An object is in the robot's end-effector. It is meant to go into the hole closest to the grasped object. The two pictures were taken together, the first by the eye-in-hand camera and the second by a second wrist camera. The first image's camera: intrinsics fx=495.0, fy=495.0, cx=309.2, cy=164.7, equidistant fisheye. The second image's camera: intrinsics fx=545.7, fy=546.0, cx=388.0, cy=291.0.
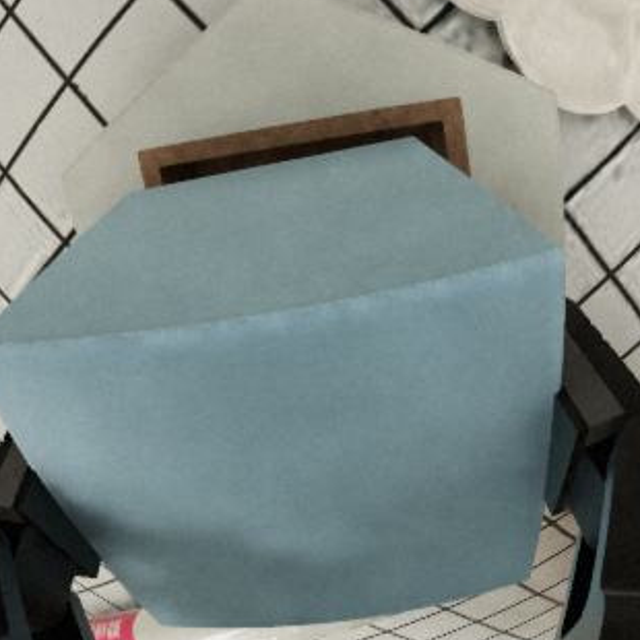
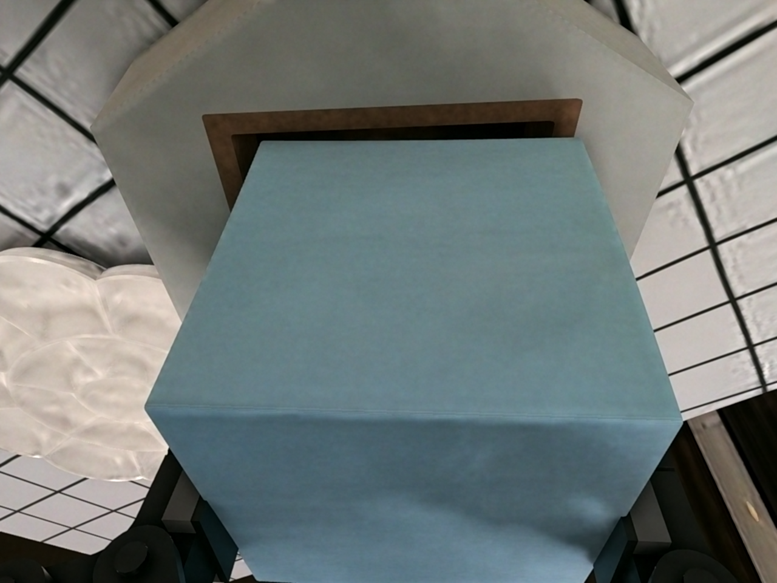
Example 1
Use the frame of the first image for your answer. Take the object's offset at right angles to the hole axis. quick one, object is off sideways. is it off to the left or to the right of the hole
to the left

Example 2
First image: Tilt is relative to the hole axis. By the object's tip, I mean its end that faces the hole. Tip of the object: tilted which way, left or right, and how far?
5.9° to the left

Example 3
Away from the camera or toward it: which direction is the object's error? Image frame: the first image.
Away from the camera.

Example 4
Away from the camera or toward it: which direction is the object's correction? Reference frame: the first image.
Toward the camera.

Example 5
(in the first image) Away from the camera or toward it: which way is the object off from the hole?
away
